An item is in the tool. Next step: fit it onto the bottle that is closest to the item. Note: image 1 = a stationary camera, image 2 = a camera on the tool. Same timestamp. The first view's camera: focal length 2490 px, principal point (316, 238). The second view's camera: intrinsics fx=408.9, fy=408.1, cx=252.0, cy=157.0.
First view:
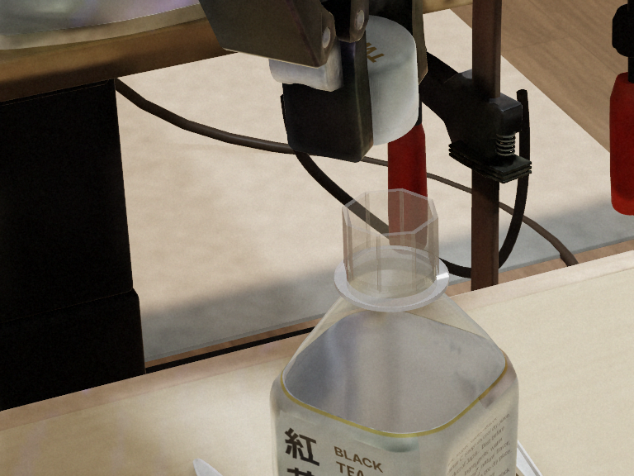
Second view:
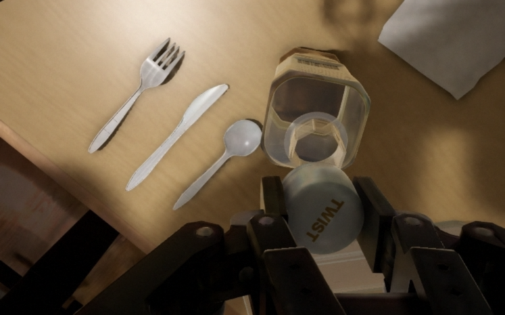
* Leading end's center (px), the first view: (359, 111)
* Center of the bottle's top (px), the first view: (389, 212)
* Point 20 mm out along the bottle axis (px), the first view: (388, 146)
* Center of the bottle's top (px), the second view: (317, 155)
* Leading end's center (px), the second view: (314, 198)
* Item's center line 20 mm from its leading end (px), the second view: (322, 218)
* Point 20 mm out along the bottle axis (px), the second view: (319, 171)
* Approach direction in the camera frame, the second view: [0.10, -0.34, 0.93]
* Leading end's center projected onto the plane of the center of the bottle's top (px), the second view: (312, 172)
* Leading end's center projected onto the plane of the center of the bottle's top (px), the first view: (362, 203)

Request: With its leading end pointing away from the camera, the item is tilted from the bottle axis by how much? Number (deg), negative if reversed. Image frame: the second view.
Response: 3

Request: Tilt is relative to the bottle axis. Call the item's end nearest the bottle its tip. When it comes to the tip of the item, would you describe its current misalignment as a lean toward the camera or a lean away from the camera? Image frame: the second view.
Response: Away

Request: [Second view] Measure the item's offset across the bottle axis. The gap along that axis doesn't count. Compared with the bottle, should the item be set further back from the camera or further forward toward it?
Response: Further forward

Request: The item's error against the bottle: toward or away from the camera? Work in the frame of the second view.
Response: Away

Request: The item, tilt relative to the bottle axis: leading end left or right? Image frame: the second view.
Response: Left
